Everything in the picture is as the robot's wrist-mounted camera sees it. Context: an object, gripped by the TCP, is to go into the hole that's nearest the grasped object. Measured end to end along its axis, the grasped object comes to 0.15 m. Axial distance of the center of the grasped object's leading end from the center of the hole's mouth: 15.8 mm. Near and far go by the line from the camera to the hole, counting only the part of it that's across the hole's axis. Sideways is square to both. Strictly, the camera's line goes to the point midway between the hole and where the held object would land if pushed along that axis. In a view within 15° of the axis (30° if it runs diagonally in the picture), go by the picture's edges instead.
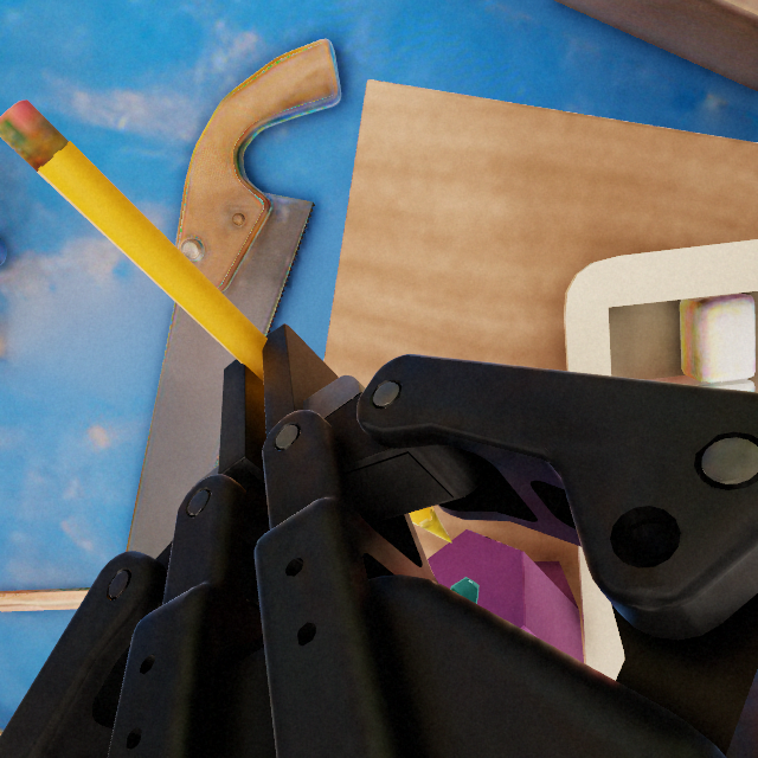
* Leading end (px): (451, 542)
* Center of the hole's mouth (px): (463, 594)
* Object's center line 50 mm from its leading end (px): (354, 448)
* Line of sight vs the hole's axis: 37°
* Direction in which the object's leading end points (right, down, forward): [0.57, 0.63, 0.53]
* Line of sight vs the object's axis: 42°
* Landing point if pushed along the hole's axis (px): (475, 565)
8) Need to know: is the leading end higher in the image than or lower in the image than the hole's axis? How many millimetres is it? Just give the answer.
Higher, 9.4 mm
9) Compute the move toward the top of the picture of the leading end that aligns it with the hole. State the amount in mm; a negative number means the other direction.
-9.4
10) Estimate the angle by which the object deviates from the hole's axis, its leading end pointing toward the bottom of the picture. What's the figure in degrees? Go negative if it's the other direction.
+1
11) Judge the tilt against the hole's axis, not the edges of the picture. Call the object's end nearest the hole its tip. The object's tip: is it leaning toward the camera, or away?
toward
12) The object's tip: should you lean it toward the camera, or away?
away
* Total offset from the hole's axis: 10.0 mm
